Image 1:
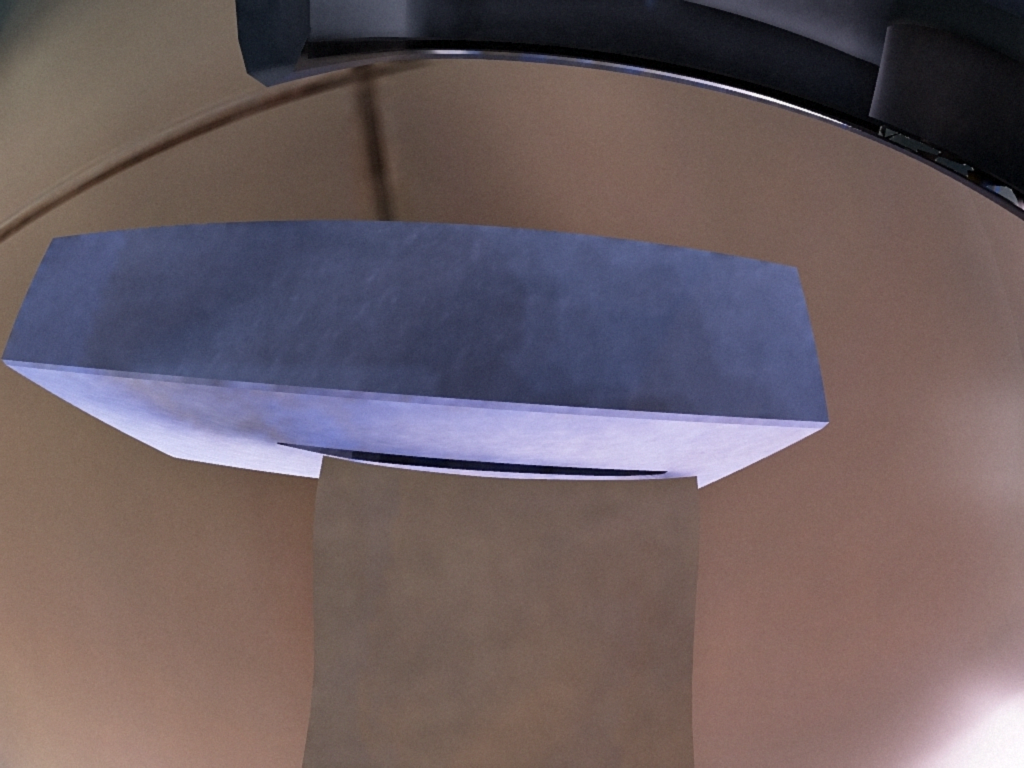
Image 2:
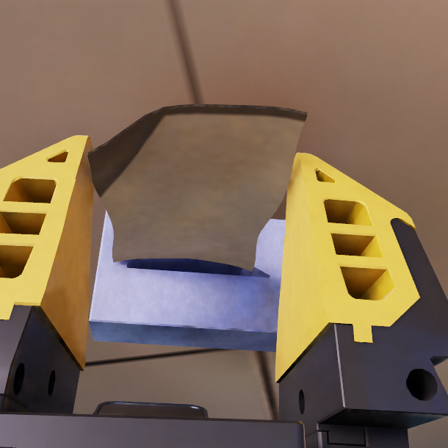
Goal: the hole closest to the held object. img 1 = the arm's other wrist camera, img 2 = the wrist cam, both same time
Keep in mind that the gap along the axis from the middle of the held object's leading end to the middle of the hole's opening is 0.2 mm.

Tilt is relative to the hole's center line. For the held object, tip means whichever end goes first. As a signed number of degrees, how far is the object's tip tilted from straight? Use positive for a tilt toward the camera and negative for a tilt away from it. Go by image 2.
-8°
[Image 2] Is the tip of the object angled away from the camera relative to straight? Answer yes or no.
yes
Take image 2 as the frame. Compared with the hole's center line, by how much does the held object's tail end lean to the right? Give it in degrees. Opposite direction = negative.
1
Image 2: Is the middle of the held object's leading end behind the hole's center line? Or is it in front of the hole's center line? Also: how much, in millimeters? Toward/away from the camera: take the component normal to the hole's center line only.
0 mm
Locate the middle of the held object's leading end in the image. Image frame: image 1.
(512, 471)
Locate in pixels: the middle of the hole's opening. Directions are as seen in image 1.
(468, 465)
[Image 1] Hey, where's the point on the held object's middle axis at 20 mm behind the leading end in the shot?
(504, 606)
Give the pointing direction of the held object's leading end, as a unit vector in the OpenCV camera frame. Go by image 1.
[0.05, -0.86, 0.50]
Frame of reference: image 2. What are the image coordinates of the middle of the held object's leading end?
(183, 262)
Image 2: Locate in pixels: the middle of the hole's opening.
(199, 265)
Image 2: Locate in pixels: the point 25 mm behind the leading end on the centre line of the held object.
(187, 238)
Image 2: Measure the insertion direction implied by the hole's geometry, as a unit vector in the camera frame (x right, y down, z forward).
[-0.09, 0.52, 0.85]
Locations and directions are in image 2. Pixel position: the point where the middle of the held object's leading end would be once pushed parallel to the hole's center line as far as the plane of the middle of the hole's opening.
(183, 262)
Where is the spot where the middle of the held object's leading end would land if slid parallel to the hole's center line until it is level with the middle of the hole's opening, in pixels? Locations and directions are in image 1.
(512, 469)
